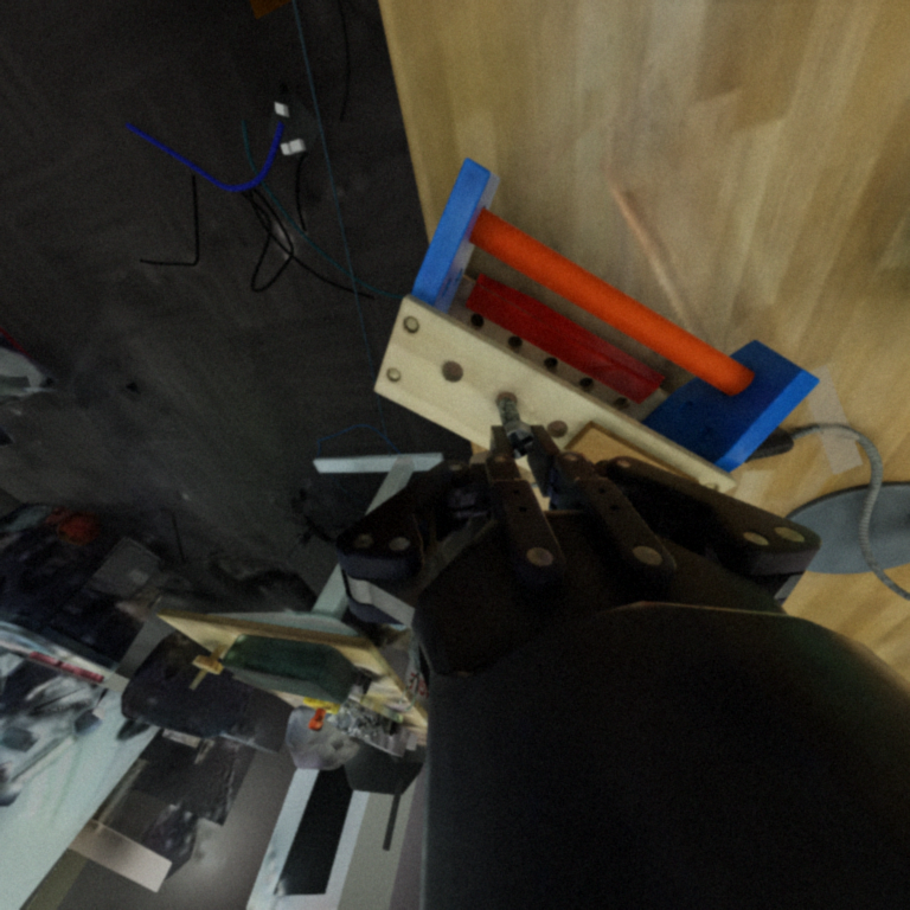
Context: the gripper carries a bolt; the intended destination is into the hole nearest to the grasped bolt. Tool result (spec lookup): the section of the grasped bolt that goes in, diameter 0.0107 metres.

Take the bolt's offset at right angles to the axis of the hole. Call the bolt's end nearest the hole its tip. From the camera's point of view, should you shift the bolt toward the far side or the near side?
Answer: The far side

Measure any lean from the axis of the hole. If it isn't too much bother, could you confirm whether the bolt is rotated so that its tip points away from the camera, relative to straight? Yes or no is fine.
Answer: Yes

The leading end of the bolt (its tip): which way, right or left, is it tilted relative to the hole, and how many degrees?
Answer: Left, 12°
